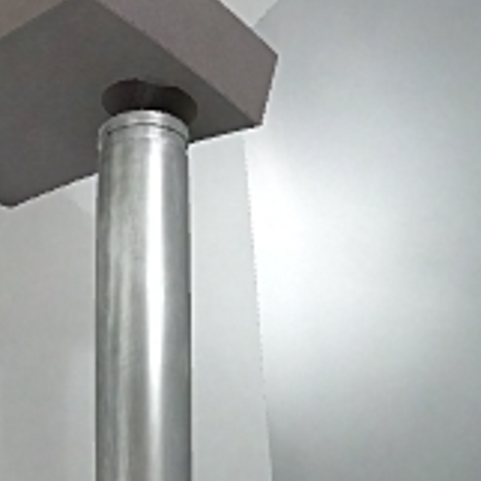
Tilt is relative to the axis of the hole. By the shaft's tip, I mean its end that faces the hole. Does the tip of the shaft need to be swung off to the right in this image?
Yes.
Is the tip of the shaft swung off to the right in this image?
No.
